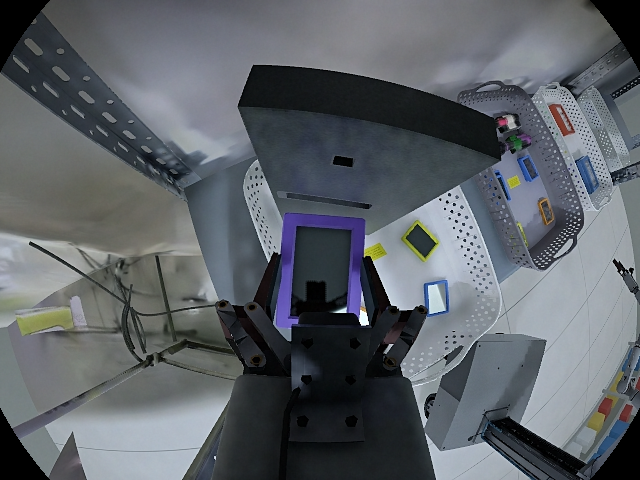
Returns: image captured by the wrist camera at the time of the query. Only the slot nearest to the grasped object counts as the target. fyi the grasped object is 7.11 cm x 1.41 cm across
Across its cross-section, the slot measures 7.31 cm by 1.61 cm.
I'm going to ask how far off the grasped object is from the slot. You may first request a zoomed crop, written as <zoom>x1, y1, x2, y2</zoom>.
<zoom>230, 140, 420, 330</zoom>
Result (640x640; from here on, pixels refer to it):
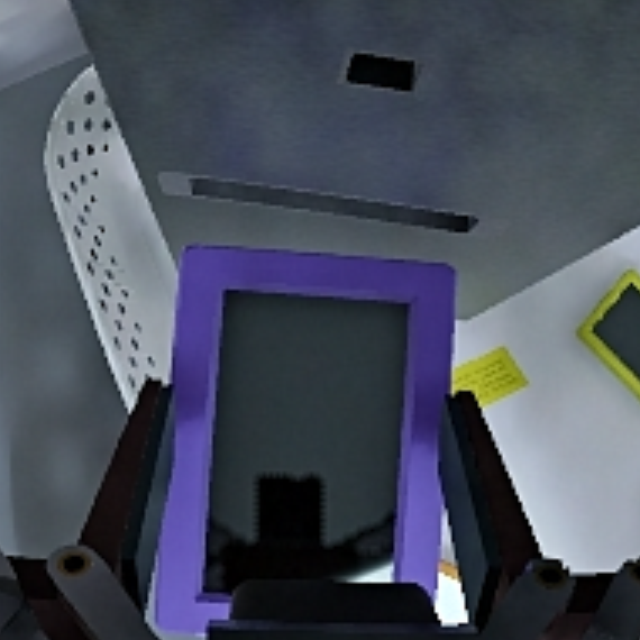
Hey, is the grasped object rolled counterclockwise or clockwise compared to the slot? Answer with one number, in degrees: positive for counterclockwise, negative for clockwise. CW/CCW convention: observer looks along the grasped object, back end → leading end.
2
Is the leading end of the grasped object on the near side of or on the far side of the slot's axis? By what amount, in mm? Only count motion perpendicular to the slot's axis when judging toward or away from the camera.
Can't tell exactly from this view: probably between 5.0 mm to the far side and 18.0 mm to the far side. A closer look or another angle would help.
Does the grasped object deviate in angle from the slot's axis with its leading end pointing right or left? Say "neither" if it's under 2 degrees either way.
Left
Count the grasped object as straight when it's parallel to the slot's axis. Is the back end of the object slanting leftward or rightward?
It slants rightward.
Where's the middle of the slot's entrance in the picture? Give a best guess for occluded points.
(334, 205)
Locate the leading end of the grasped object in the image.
(319, 255)
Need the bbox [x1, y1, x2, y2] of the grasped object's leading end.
[181, 240, 458, 271]
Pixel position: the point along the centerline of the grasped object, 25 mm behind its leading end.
(313, 351)
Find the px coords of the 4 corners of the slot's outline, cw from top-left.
(188, 176), (483, 218), (466, 233), (192, 195)
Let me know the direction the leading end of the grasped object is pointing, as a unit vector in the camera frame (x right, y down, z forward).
[0.07, -0.99, 0.11]
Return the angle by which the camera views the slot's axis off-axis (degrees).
74 degrees
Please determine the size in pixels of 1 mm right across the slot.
4.0
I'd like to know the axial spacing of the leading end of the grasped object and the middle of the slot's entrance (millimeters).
11.6 mm
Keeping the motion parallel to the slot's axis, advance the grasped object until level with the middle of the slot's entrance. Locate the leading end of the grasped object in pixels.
(324, 213)
